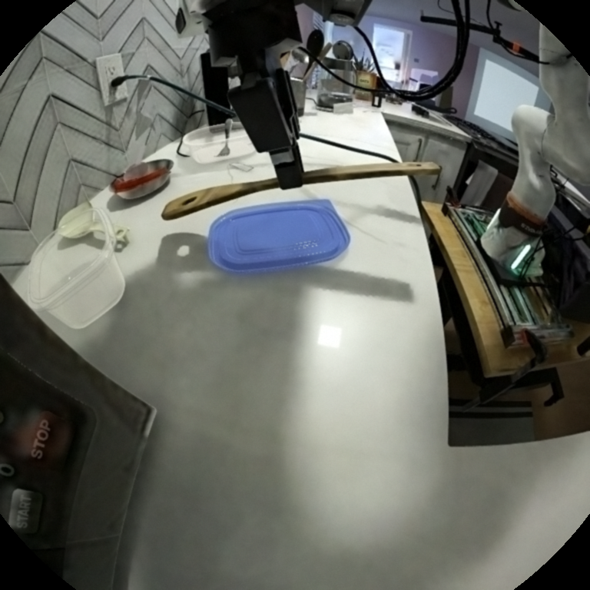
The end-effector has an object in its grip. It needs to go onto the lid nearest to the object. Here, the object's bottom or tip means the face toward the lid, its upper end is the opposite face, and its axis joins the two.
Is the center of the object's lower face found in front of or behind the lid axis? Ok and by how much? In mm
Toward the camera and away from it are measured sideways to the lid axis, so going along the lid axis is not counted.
15.6 mm in front
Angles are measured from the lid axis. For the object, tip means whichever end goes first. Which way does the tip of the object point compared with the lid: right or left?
Right
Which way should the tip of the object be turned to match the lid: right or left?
Left
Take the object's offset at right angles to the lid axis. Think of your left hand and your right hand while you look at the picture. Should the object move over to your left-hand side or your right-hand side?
It should move over to the left-hand side.
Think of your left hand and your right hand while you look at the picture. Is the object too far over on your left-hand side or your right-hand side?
It's too far over on the right-hand side.
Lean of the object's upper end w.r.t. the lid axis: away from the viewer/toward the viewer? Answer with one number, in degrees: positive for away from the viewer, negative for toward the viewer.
8
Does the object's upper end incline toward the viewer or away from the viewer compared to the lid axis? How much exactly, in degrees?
8 degrees away
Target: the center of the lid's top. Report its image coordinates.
(277, 229)
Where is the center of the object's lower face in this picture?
(278, 187)
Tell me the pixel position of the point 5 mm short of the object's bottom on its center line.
(277, 182)
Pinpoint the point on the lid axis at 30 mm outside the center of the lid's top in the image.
(276, 207)
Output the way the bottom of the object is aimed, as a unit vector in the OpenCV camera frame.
[0.21, 0.70, 0.68]
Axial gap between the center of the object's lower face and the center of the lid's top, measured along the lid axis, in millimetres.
62.5 mm
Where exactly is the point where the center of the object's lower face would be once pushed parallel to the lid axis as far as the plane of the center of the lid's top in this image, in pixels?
(280, 237)
